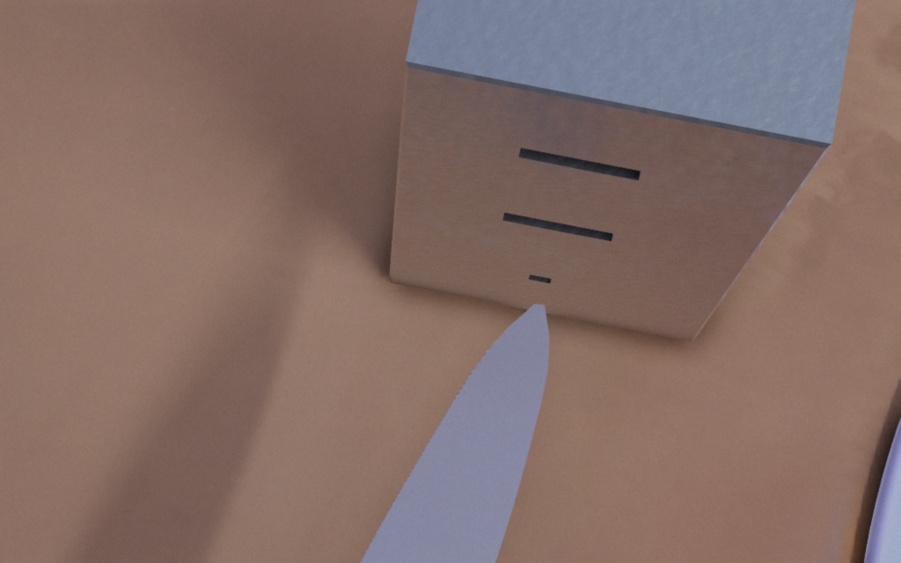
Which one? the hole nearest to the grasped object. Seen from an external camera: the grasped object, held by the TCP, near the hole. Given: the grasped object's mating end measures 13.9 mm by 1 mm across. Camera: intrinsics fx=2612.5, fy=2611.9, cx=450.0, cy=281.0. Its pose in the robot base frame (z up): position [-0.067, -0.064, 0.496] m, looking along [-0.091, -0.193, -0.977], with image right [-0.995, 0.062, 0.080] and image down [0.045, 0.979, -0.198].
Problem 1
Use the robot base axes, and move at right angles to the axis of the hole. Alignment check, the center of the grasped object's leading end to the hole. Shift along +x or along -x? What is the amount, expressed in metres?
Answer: 0.0012 m -x
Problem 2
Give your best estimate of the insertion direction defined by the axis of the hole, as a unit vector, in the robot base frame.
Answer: [-0.25, -0.97, 0.00]
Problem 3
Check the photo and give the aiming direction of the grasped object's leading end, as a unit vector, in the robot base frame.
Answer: [-0.45, -0.89, -0.04]
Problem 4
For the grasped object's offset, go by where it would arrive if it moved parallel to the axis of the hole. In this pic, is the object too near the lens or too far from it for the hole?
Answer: Too near
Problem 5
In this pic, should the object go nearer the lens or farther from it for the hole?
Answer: Farther
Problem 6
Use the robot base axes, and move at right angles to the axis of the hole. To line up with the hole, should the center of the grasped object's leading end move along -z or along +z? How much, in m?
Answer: 0.0099 m -z
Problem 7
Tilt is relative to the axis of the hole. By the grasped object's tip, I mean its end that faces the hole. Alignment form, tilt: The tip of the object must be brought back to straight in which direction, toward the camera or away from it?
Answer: The tip must be brought back 3.2° toward the camera.
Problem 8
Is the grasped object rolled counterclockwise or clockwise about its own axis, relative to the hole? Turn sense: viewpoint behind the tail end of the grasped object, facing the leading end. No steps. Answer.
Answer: Clockwise
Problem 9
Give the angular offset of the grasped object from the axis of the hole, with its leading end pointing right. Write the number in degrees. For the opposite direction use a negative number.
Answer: 11.9
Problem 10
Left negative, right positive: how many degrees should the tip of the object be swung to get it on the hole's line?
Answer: -11.9°
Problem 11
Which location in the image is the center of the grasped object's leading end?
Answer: [540, 304]
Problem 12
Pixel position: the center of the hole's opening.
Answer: [558, 227]
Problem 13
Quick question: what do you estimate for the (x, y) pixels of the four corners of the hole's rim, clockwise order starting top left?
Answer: [504, 212], [614, 233], [611, 241], [502, 220]
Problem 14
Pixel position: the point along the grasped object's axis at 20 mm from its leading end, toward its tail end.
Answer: [493, 415]
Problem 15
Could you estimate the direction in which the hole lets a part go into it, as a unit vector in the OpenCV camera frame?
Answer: [0.19, -0.96, 0.21]
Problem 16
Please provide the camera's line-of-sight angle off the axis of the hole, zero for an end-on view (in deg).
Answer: 76.3
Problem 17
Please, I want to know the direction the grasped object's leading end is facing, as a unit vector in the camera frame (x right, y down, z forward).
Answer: [0.39, -0.89, 0.25]
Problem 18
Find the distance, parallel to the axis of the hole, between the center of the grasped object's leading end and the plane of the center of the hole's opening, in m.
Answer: 0.0156 m
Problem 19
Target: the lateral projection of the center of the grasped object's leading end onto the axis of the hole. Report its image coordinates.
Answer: [541, 317]
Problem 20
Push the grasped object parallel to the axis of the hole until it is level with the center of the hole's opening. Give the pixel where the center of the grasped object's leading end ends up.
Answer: [558, 212]
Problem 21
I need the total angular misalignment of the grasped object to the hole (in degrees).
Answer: 12.4
